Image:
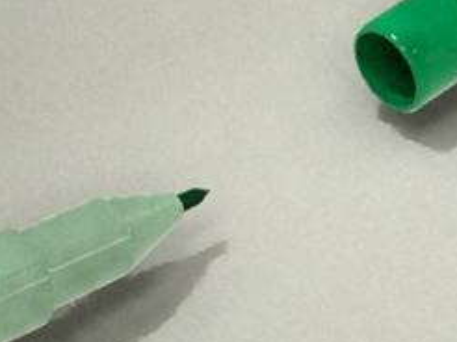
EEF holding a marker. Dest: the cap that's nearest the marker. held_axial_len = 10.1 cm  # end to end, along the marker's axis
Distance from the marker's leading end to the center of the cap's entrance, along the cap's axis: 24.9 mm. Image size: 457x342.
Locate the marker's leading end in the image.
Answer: (210, 189)
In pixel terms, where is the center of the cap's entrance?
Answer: (386, 69)
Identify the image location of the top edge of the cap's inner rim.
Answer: (362, 33)
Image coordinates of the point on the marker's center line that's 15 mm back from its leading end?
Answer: (98, 241)
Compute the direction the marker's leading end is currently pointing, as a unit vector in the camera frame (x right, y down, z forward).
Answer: [0.67, -0.31, 0.67]
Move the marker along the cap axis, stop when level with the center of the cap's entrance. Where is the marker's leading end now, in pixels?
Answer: (385, 74)
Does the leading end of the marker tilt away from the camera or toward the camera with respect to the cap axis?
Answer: Away
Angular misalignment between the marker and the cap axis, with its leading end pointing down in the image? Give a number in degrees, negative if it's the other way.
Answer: 7
